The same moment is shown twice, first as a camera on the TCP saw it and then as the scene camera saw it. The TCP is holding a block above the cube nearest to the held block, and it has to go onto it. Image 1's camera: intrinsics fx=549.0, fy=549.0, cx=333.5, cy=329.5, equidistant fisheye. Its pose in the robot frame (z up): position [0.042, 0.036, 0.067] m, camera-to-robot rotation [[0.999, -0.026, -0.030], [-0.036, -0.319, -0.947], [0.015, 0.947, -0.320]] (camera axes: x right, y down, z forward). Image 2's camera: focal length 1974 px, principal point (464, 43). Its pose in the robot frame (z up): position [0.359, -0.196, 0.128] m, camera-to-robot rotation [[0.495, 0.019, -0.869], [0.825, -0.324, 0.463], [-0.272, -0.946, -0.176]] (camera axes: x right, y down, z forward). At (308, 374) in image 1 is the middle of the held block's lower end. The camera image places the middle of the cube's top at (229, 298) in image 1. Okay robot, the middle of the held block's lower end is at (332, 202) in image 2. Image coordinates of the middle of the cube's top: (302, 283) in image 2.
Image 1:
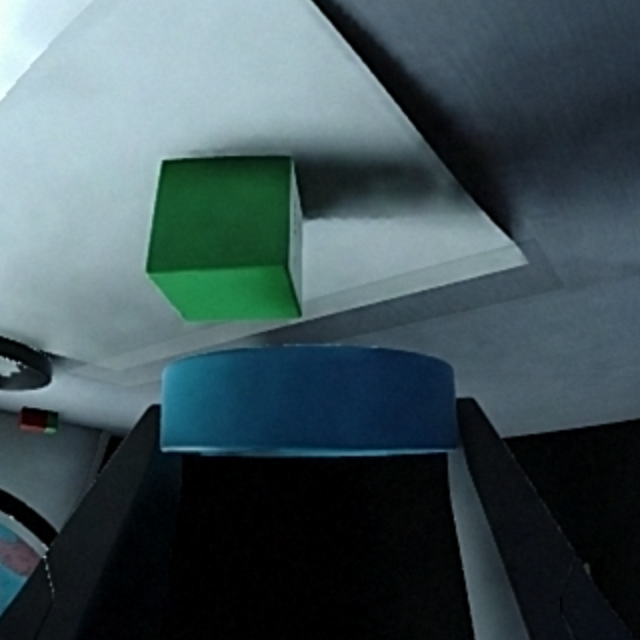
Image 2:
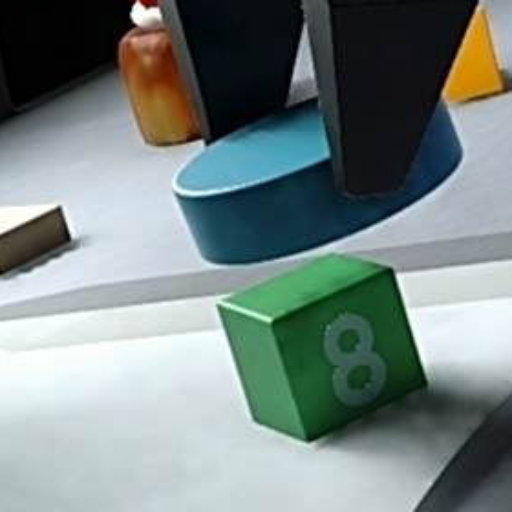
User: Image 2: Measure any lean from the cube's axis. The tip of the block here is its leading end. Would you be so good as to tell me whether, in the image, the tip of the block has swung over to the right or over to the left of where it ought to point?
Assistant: It has swung 4° over to the right.
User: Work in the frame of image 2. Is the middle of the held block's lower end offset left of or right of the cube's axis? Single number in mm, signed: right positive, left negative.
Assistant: 9.7
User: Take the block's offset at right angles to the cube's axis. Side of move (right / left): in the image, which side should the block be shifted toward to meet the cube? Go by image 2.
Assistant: Left
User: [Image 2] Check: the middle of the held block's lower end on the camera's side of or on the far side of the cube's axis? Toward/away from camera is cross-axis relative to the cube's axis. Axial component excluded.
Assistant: Camera's side
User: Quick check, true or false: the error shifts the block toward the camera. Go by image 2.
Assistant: True
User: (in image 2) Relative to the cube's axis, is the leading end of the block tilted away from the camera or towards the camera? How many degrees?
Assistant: 2 degrees away
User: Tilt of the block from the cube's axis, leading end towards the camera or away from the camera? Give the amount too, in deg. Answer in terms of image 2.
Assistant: 2 degrees away
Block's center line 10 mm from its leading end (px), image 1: (309, 430)
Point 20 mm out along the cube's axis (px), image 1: (225, 398)
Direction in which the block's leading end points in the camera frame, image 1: [-0.01, -0.97, 0.24]
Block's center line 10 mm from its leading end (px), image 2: (312, 152)
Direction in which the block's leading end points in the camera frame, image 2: [0.34, 0.92, 0.21]
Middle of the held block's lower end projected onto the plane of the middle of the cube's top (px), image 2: (358, 286)
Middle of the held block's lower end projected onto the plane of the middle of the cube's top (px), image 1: (308, 288)
